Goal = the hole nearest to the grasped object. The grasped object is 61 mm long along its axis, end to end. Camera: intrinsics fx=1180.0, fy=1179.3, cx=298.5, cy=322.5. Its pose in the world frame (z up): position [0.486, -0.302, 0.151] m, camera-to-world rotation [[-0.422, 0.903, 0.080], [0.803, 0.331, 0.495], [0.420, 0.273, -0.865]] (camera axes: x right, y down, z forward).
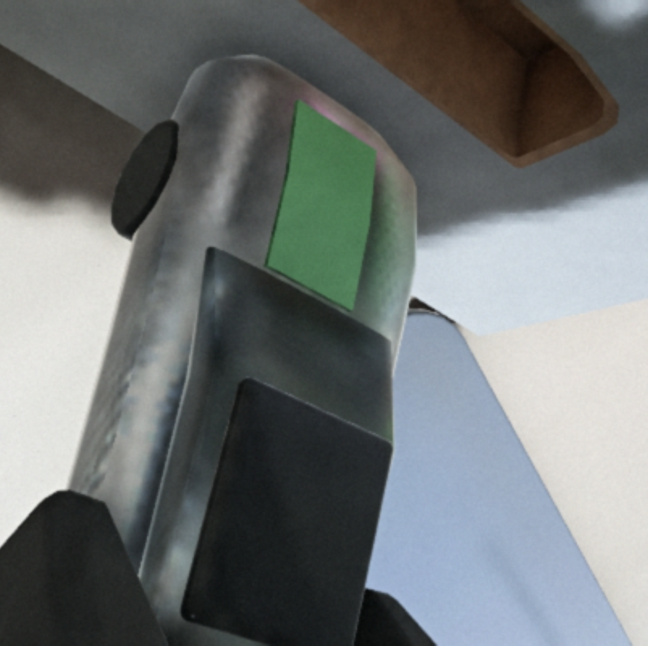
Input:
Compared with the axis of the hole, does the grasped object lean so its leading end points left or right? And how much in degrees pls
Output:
right, 1.3°
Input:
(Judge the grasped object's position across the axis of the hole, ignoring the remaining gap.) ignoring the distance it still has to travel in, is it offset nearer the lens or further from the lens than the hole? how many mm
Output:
further from the lens, 3.1 mm
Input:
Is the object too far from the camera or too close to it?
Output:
Too far from the camera, by 3.1 mm.
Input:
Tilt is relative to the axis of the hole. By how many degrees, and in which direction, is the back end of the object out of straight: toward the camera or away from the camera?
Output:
3.6°, away from the camera
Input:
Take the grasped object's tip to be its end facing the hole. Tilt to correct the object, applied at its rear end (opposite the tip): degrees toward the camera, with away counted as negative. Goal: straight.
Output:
3.6°
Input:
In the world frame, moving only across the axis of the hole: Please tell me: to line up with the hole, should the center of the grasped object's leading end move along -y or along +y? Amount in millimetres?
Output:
+y, 8.1 mm
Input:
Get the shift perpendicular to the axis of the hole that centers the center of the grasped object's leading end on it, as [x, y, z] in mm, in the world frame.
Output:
[-4.2, 8.1, 8.1]
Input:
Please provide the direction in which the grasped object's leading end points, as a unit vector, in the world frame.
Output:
[-0.89, 0.04, -0.45]
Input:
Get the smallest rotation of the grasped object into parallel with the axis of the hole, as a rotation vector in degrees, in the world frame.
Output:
[0, -4, -1]
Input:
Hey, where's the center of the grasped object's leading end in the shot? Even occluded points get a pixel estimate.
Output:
(314, 102)
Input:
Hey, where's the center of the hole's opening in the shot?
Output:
(475, 58)
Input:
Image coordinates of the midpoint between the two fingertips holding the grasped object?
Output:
(183, 594)
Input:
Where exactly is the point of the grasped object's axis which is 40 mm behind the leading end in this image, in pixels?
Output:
(190, 599)
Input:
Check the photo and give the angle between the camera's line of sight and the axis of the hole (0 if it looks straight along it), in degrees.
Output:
52.9°
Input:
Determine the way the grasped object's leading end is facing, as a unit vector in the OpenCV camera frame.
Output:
[0.22, -0.92, 0.33]
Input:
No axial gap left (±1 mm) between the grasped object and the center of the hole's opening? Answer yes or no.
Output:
no
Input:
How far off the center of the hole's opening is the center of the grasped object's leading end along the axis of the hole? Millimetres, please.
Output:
4.8 mm
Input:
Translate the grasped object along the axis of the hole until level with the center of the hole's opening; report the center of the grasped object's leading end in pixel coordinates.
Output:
(325, 54)
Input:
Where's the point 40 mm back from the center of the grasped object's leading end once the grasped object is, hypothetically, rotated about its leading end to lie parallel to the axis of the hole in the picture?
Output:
(201, 597)
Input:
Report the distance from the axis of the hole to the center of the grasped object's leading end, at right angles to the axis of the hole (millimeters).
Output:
12.3 mm
